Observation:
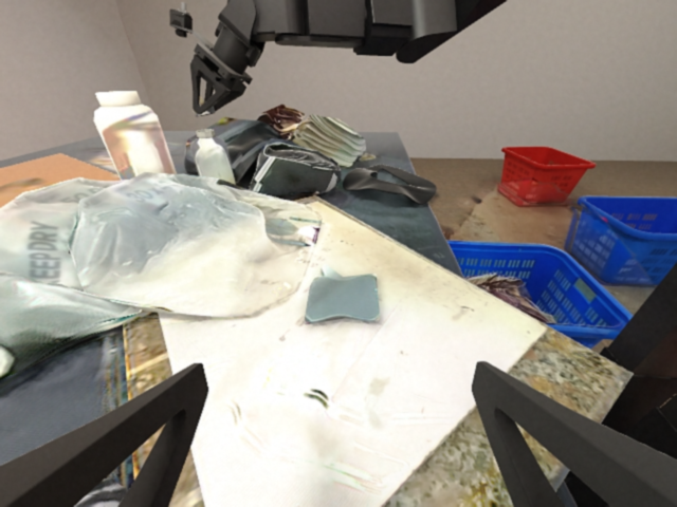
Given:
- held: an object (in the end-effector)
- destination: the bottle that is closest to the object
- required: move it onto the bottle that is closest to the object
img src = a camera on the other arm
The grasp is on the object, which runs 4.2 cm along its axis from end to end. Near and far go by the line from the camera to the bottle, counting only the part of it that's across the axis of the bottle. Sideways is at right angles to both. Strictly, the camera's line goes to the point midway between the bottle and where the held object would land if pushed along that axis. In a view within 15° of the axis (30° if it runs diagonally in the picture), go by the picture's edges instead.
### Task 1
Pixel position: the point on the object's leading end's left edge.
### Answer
[195, 116]
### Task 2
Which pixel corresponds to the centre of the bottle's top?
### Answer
[204, 130]
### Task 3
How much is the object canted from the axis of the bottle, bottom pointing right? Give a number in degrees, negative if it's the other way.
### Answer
7.1
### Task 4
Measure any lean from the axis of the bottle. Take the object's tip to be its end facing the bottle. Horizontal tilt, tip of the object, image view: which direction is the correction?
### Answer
Left
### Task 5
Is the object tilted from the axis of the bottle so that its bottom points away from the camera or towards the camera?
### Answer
Towards
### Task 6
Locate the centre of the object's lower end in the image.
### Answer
[205, 114]
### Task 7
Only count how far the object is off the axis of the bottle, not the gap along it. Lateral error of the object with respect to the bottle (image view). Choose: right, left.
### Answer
Right
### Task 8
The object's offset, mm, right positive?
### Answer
8.1 mm
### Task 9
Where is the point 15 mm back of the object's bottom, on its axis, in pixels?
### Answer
[202, 106]
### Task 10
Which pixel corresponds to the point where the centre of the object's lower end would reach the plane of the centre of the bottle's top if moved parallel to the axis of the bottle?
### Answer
[209, 128]
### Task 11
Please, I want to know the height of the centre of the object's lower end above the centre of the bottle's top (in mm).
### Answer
24.8
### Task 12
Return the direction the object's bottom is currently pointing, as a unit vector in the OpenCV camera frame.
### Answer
[0.19, 0.87, 0.46]
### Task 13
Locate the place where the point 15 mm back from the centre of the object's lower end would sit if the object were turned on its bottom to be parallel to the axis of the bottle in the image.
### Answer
[203, 105]
